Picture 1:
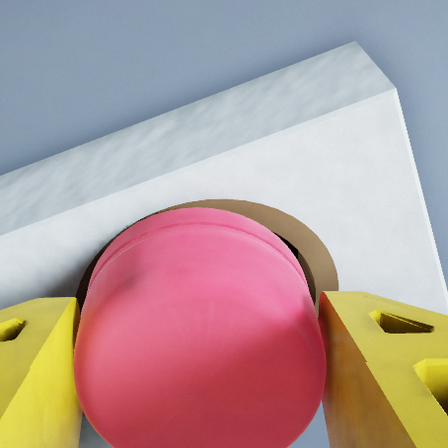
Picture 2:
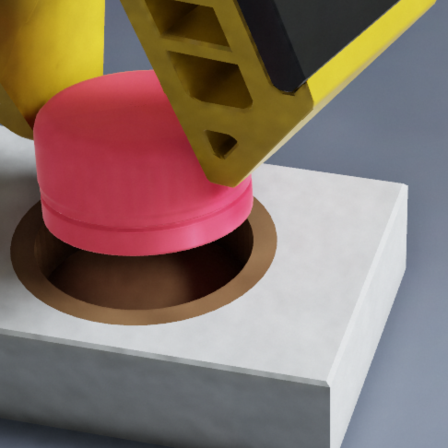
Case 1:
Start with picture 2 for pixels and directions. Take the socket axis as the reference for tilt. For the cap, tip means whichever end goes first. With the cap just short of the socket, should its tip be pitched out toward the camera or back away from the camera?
Back away from the camera
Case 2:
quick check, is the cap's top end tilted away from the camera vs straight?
yes
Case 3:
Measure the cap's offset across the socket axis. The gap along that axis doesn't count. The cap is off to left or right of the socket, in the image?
Right
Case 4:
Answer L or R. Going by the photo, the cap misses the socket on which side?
R
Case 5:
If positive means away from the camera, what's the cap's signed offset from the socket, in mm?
+4.3 mm
